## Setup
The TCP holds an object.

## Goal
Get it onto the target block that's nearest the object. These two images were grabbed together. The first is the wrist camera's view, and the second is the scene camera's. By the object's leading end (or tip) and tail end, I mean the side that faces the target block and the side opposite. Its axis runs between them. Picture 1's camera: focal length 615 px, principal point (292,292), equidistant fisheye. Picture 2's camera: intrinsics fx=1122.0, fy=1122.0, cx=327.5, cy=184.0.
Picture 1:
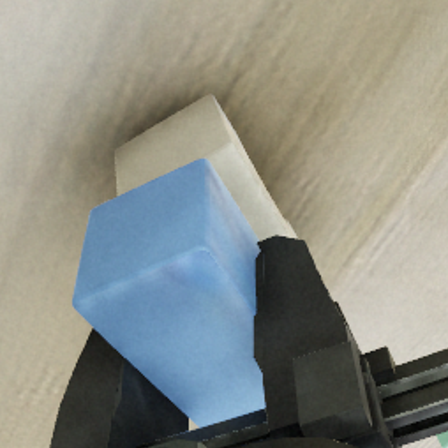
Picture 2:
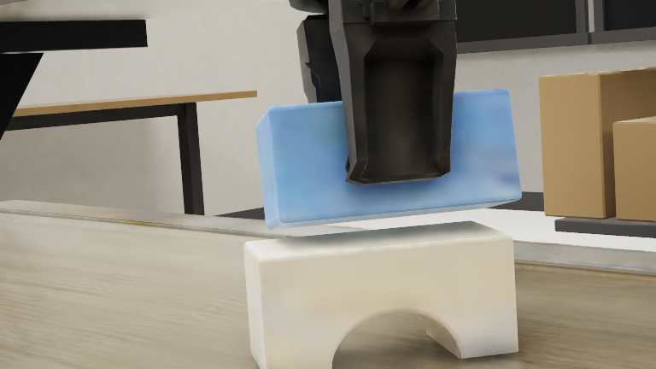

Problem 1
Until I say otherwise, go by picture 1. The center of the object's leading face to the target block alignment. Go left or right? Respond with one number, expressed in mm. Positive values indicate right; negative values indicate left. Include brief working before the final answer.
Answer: Leading end at (213,274), target block at (239,268)
Gap along the axis ≈ 4.4 mm
Pushed straight on, it lands at (209,262)
Its miss has a component of 26.2 px left
Scale that way ≈ 4.16 px/mm
Offset = 26.2 / 4.16 = 6.3 mm
Final answer: +6.3
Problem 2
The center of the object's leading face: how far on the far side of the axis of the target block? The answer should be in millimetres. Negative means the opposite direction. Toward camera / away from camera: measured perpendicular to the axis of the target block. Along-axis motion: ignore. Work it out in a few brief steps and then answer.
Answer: Picture 1: leading end at (213,274), target block at (239,268)
Picture 2: leading end at (391,215), target block at (374,237)
Let g be the gap along the axis, d the offset away from picture 1's camera, and s the offset to the right in picture 1
s ≈ -6.3 mm
In picture 1 it looks -0.7 mm out along the axis: 0.64 g + 0.77 d + 0.03 s = -0.7
In picture 2 it looks 5.3 mm out along the axis: 0.99 g - 0.15 s = 5.3
Solving: g = 4.4 mm, d = -4.3 mm
Final answer: -4.3
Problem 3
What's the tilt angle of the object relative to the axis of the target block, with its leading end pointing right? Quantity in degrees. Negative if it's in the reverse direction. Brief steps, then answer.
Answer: Leading end at (213,274)
20 mm back along its center line: (215,340)
If it were straight, that would be at (230,333)
The difference has a component of 16.6 px left
At about 4.77 px/mm, that's 16.6 / 4.77 = 3.5 mm
Its tail end leans asin(3.5 / 20) = 10° that way, so its leading end points right
Final answer: +10
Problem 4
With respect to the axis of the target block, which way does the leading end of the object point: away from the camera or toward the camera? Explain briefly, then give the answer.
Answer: If it were straight, the object would be seen about 40° from end-on
It's seen about 44° from end-on
Its tail end leans 44 - 40 = 4° away from the camera, so its leading end points toward the camera
Final answer: toward
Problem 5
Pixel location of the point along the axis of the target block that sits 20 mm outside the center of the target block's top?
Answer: (258,324)
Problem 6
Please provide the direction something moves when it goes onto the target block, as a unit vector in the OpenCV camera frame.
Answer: [-0.27, -0.64, 0.72]
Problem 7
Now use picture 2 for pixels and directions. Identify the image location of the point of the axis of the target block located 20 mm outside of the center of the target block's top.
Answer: (369,156)
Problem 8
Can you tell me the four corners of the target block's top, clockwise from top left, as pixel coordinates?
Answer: (242,240), (474,219), (514,234), (259,258)
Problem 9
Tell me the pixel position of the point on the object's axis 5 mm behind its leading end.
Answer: (389,195)
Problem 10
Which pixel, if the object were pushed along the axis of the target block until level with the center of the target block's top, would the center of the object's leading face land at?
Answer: (392,232)
